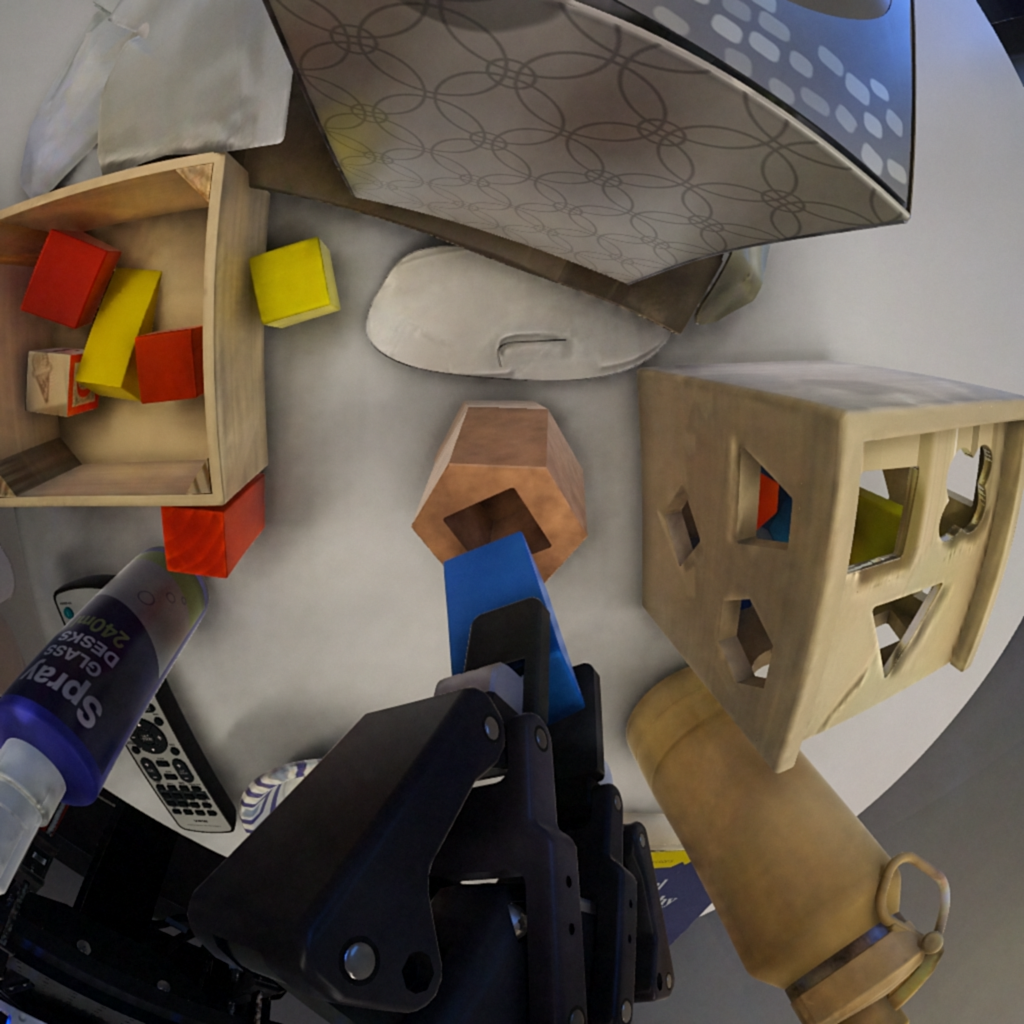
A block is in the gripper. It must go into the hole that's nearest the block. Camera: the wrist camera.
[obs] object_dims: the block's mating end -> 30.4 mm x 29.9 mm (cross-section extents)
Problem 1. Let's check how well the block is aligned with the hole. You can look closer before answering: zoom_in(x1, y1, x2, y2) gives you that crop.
zoom_in(320, 430, 600, 710)
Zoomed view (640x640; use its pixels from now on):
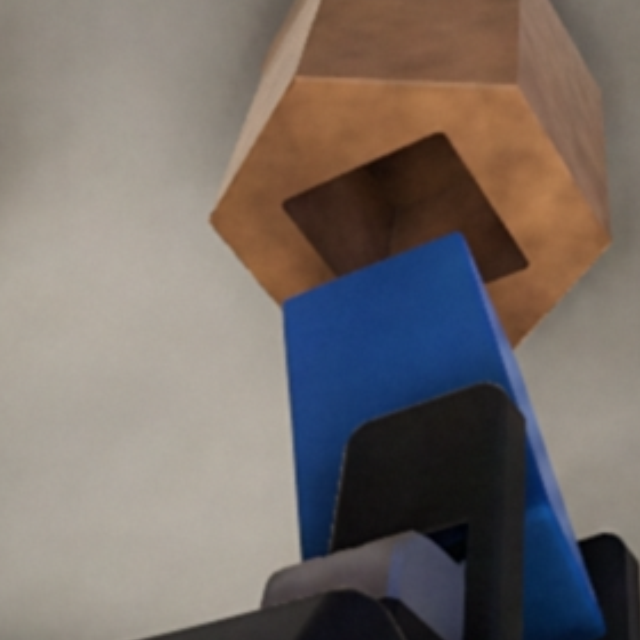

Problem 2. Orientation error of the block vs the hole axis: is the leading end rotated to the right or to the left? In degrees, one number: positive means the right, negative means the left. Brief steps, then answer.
Leading end at (402, 333)
30 mm back along its center line: (428, 461)
If it were straight, that would be at (382, 479)
The difference has a component of 42.5 px to the right
At about 7.17 px/mm, that's 42.5 / 7.17 = 5.9 mm
Its rear end leans asin(5.9 / 30) = 11° that way, so its leading end points to the left
=> -11

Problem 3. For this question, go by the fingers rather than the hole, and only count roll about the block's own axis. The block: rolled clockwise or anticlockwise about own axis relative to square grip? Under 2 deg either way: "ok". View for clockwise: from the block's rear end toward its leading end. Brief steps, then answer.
Across its leading end, its midline runs from (316, 366) to (490, 299)
Square in the fingers, that would run from (324, 377) to (483, 287)
So it's rolled about 10° clockwise
=> Clockwise

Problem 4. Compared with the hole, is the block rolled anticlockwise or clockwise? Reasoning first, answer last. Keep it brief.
Across its leading end, its midline runs from (316, 366) to (490, 299)
Matched to the hole, that would run from (324, 377) to (484, 288)
So it's rolled about 10° clockwise
=> Clockwise

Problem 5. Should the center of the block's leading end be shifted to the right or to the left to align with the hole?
Left

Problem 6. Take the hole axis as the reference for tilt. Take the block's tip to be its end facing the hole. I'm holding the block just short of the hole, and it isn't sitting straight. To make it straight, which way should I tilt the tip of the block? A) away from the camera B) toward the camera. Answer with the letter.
B

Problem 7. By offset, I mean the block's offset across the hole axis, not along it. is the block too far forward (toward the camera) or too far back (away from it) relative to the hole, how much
too far back, 7.4 mm

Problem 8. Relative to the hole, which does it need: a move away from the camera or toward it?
toward

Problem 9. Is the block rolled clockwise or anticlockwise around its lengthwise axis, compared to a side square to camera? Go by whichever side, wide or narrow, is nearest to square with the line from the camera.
Anticlockwise

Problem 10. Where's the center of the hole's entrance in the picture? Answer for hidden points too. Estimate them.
(406, 234)

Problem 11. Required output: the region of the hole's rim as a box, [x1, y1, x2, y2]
[277, 129, 533, 325]

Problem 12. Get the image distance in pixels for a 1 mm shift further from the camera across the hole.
4.7

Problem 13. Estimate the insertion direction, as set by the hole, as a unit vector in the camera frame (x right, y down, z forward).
[0.08, -0.59, 0.80]

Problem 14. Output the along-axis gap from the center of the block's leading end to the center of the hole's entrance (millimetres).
15.7 mm

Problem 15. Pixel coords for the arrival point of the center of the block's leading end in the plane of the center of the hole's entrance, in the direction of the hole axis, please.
(412, 269)

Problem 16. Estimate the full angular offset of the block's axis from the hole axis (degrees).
14 deg

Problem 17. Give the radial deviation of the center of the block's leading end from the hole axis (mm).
7.6 mm
